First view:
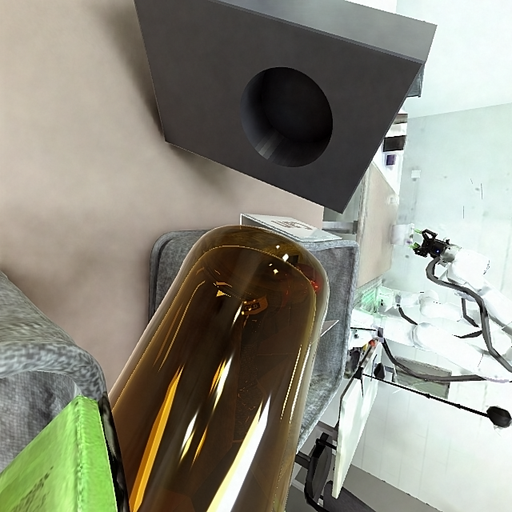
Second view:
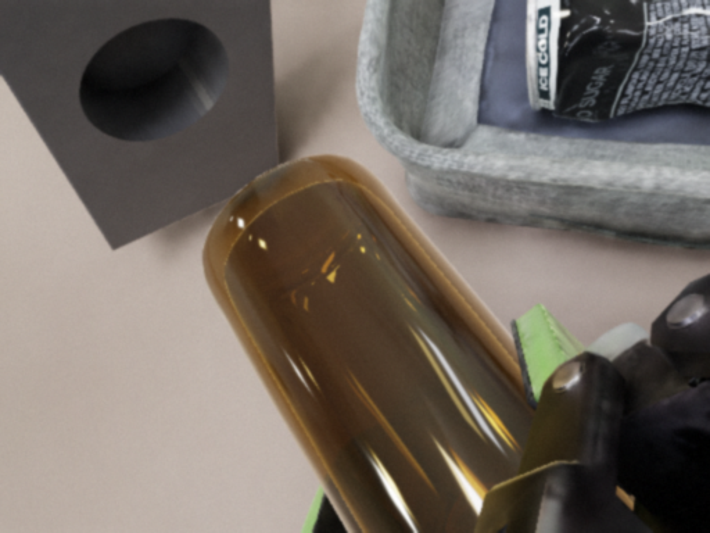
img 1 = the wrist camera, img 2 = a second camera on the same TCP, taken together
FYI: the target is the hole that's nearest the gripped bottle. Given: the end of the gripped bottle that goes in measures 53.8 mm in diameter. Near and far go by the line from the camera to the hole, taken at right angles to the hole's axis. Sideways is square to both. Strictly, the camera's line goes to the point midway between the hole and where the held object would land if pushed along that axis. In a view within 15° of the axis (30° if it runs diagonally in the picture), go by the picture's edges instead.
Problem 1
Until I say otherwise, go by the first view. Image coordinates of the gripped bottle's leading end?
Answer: [263, 264]

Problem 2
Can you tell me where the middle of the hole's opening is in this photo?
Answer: [283, 123]

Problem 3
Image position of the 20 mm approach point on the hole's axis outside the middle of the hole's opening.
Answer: [268, 142]

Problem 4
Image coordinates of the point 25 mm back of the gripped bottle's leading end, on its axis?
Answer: [240, 323]

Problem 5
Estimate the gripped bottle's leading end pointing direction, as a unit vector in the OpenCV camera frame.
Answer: [0.33, -0.79, 0.52]

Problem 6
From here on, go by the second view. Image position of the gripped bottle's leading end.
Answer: [284, 222]

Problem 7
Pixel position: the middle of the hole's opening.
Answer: [158, 85]

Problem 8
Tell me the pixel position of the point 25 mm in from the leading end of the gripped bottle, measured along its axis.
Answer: [334, 291]

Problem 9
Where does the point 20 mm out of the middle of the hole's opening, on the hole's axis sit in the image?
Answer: [183, 125]

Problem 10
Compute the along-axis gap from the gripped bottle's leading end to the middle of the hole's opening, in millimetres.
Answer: 84.5 mm

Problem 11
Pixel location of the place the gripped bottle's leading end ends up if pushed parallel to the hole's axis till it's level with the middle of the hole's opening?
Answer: [154, 16]

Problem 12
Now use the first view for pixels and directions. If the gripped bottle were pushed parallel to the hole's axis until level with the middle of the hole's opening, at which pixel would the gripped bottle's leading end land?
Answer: [328, 148]

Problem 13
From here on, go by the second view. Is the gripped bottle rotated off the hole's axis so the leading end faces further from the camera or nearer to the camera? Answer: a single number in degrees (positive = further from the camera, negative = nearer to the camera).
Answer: 7

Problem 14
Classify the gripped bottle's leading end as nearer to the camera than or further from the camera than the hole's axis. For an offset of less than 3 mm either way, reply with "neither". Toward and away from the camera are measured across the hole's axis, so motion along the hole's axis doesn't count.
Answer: nearer

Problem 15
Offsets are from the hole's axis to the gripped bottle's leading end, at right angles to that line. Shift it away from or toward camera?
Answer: Away

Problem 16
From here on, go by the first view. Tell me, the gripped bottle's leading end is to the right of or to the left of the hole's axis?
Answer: right

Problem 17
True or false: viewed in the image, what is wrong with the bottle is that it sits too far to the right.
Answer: True
